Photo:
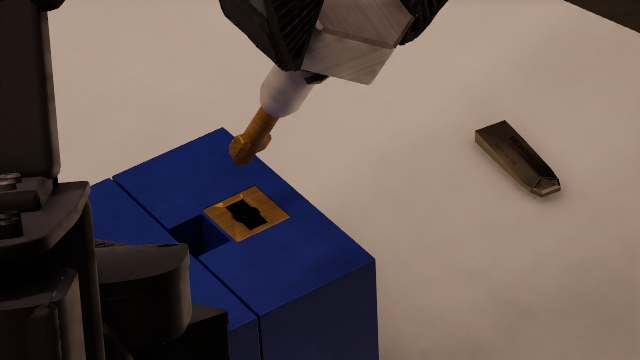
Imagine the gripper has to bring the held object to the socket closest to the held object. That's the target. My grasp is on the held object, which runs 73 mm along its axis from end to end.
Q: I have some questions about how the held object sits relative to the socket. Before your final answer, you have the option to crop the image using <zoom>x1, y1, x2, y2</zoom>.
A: <zoom>140, 40, 380, 280</zoom>
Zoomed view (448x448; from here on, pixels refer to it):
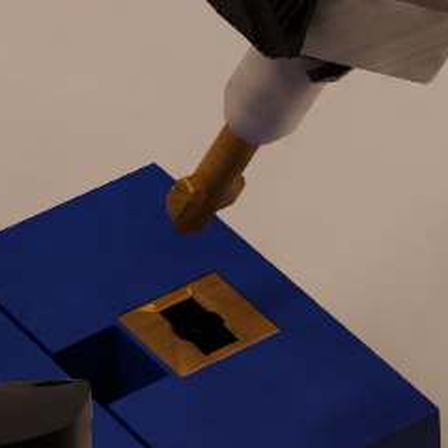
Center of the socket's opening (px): (198, 323)
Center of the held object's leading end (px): (182, 227)
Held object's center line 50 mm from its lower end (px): (323, 9)
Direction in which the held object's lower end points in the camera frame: [-0.42, 0.61, 0.68]
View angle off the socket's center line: 51°
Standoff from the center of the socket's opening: 0.0141 m
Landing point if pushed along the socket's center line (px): (188, 301)
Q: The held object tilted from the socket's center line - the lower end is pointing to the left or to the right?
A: Left
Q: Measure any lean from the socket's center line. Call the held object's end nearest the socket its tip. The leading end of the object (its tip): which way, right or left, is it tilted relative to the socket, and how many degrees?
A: Left, 26°
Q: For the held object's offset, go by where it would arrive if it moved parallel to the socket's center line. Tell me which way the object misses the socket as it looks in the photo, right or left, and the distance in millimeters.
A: Left, 1.2 millimeters
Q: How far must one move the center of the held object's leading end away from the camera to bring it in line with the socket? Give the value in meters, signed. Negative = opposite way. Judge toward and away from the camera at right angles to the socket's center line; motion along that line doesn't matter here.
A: -0.0053
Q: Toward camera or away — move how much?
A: 5.3 mm toward the camera.
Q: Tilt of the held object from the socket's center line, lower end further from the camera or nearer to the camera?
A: Further
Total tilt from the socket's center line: 29°
